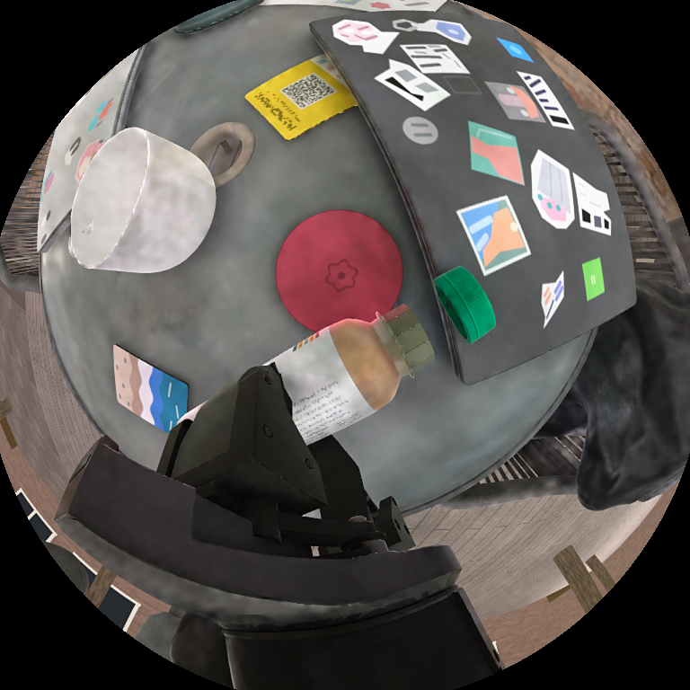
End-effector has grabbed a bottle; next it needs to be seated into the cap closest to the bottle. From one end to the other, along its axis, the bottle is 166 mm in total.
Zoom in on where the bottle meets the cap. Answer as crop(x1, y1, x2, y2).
crop(260, 250, 540, 530)
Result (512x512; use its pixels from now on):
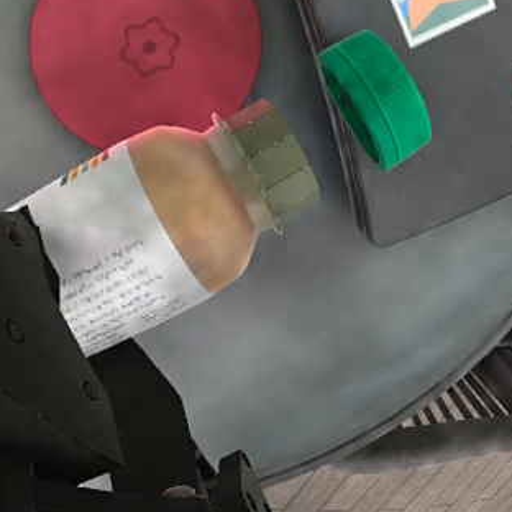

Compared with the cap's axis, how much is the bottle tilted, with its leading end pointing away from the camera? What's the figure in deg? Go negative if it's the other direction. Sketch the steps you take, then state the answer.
If it were straight, the bottle would be seen about 91° from end-on
It's seen about 81° from end-on
Its tail end leans 91 - 81 = 10° nearer to the camera, so its leading end points further from the camera
=> 10
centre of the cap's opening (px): (350, 113)
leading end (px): (289, 149)
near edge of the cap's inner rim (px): (357, 109)
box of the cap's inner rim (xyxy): [320, 64, 379, 163]
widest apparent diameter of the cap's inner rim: 114 px
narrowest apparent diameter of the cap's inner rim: 15 px
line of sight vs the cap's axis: 82 deg
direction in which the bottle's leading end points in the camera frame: [0.86, -0.49, -0.12]
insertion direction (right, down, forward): [0.82, -0.49, -0.29]
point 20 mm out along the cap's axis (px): (294, 147)
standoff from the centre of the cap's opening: 21.5 mm
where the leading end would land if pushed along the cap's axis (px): (351, 113)
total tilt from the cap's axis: 10 deg
